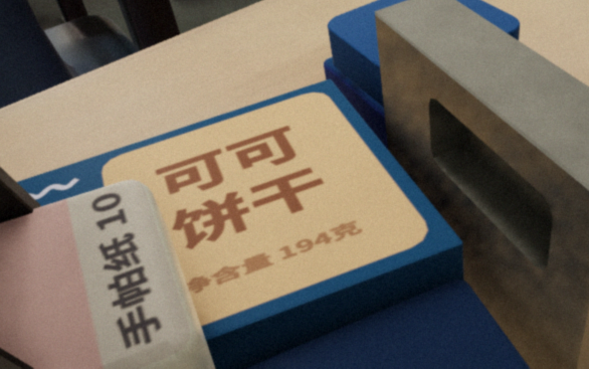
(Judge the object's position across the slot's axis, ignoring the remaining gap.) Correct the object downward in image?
Yes
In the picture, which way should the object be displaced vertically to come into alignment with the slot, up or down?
Down
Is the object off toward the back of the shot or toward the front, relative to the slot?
Toward the front
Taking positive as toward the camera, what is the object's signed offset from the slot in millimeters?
+7.0 mm
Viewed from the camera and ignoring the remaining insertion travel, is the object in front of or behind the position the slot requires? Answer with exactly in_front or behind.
in_front
